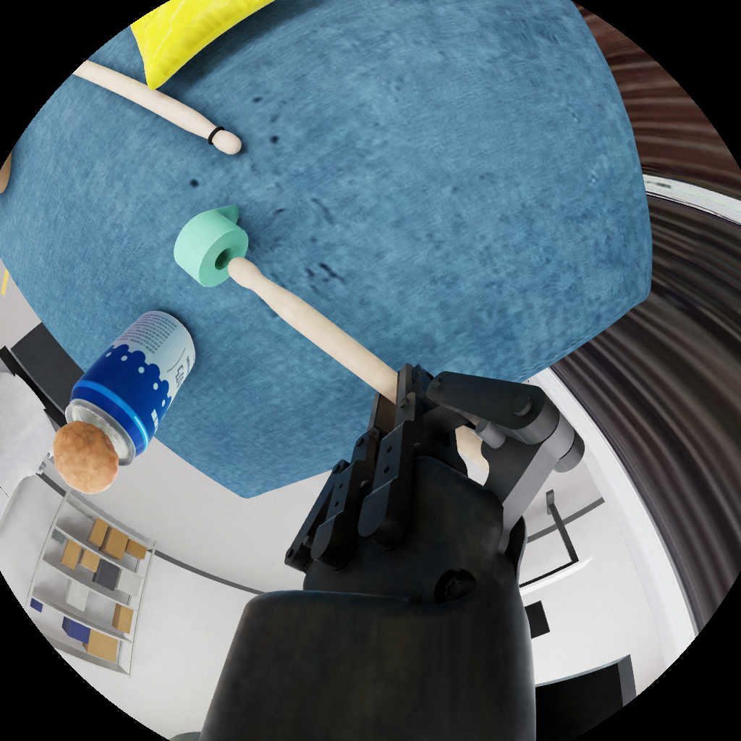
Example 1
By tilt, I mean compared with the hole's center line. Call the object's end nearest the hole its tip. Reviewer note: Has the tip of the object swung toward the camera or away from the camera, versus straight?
The tip has swung 8.1° toward the camera.

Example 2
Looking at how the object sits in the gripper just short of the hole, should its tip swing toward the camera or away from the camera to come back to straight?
Its tip should swing 8.1° away from the camera.
